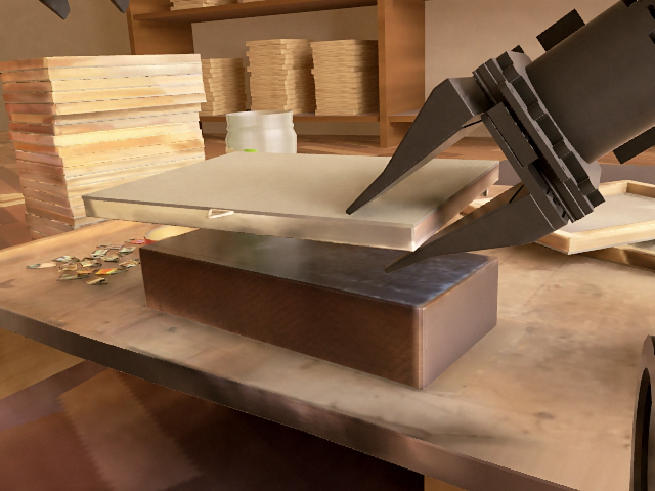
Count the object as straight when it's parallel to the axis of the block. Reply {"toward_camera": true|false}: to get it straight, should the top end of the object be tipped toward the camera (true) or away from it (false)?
{"toward_camera": false}
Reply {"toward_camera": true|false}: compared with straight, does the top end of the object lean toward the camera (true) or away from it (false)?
{"toward_camera": true}
